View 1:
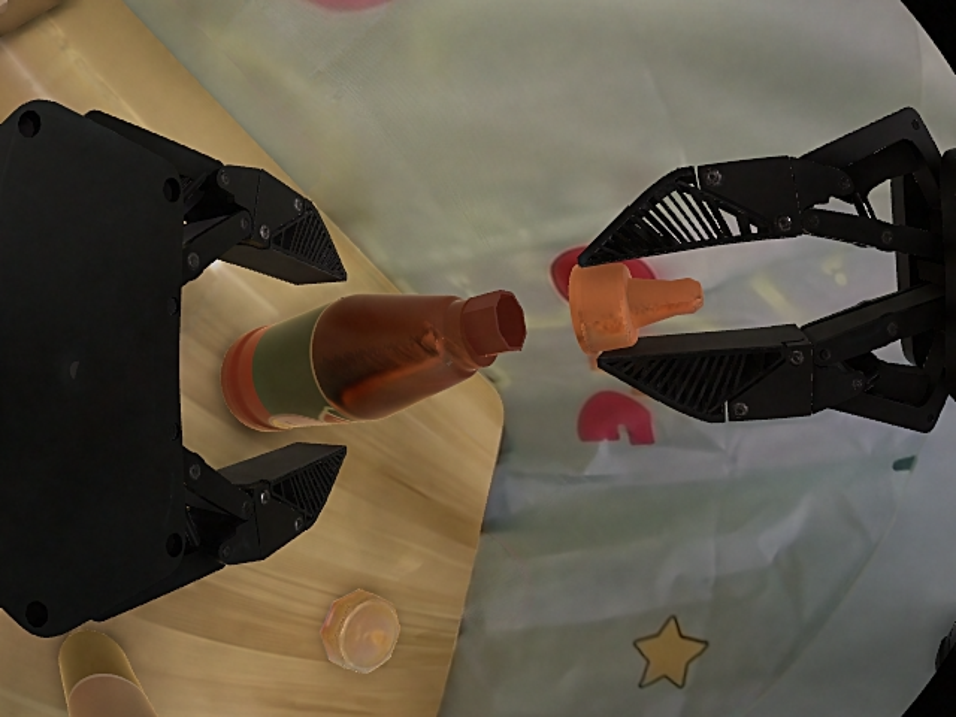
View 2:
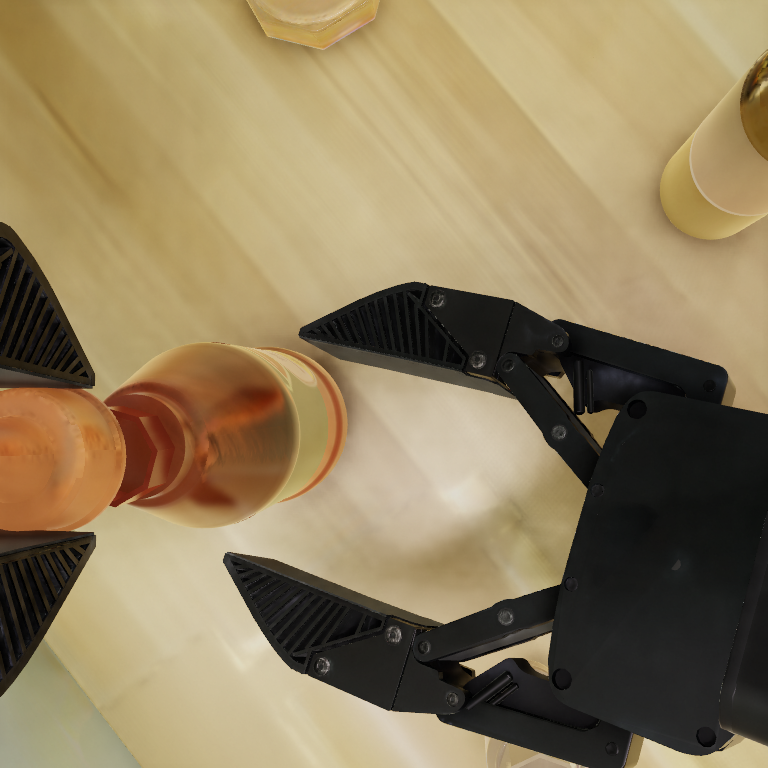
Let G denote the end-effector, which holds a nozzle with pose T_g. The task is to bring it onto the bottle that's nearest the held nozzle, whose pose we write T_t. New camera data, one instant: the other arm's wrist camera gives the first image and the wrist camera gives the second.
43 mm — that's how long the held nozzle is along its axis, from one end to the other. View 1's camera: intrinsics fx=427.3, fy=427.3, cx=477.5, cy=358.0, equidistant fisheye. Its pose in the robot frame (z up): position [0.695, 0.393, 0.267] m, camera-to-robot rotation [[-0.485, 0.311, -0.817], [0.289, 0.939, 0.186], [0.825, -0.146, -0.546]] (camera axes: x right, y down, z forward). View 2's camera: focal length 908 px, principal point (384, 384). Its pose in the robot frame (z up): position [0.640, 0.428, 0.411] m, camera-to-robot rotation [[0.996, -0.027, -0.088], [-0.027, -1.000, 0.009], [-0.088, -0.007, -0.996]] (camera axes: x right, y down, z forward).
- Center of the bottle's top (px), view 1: (511, 320)
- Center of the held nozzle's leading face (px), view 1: (583, 310)
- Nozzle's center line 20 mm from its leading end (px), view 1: (638, 303)
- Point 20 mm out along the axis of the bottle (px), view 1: (559, 310)
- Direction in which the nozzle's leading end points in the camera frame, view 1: [-0.86, 0.09, 0.51]
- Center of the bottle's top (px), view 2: (108, 457)
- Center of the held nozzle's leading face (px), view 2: (56, 458)
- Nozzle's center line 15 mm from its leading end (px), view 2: (21, 458)
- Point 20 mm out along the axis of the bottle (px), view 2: (74, 463)
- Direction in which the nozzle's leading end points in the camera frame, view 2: [0.12, 0.07, 0.99]
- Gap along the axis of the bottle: 0.0289 m
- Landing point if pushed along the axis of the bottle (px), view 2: (108, 449)
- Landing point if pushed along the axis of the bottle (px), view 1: (512, 325)
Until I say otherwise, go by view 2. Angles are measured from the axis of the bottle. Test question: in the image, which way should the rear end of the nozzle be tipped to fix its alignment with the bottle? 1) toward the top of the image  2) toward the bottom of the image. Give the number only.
2
